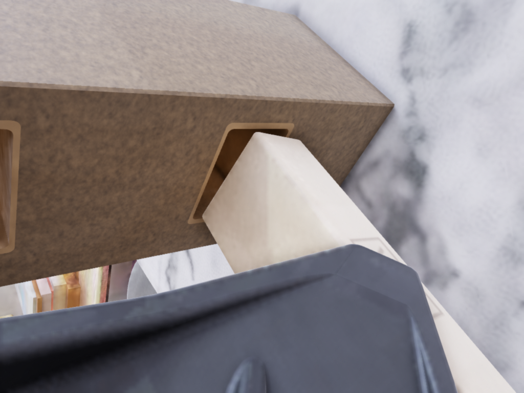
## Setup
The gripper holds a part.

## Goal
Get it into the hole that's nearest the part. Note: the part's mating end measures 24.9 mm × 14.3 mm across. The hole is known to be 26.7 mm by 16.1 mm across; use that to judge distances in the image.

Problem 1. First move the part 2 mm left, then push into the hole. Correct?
Not yet. Twist the part 10 degrees counterclockwise, as seen from its back end. Then make that move, and push it straight in.
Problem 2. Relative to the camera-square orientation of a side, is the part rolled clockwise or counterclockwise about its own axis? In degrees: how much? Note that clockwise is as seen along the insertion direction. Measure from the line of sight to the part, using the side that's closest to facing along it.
34 degrees counterclockwise
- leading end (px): (249, 177)
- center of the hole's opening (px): (239, 175)
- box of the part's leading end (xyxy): [199, 129, 300, 216]
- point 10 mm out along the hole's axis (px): (260, 207)
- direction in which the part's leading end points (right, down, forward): [-0.49, -0.69, 0.53]
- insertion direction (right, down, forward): [-0.49, -0.70, 0.51]
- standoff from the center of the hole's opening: 2 mm
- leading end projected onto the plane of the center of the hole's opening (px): (244, 170)
